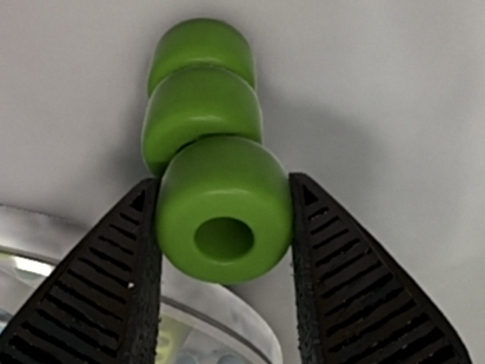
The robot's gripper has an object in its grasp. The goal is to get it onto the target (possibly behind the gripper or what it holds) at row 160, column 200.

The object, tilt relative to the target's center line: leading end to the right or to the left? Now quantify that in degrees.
0.0°

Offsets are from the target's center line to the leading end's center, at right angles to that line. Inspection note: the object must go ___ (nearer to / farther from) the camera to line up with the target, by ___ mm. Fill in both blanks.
Nearer to, 3.2 mm

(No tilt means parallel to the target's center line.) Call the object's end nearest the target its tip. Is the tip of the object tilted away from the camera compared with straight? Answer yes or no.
yes

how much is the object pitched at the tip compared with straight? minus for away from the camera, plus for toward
-11.7°
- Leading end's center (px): [225, 183]
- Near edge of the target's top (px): [202, 116]
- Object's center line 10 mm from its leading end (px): [224, 211]
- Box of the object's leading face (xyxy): [166, 132, 285, 229]
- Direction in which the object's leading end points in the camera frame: [0.08, -0.44, 0.89]
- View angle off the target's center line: 45.1°
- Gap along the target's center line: 3.6 mm
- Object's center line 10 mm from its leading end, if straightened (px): [224, 218]
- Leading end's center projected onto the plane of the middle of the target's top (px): [225, 172]
